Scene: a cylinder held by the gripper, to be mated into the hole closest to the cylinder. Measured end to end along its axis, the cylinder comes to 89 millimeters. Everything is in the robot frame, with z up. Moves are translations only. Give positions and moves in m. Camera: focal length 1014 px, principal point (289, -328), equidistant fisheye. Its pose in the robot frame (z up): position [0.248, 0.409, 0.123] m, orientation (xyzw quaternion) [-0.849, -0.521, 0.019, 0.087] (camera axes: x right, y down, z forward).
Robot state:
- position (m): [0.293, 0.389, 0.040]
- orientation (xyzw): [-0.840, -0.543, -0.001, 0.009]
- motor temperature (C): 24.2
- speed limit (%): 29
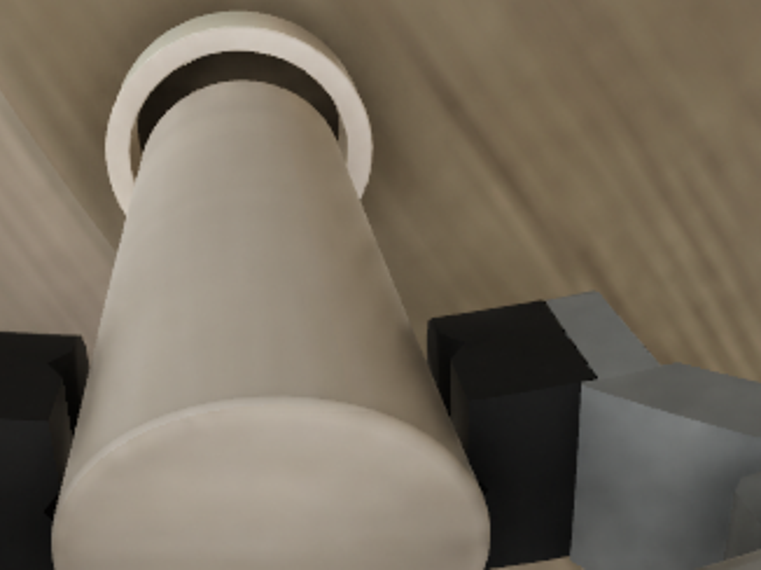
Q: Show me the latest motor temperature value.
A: 24.2 C
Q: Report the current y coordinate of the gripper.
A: 0.389 m
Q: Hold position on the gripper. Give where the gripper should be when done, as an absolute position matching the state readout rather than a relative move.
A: [0.293, 0.389, 0.040]
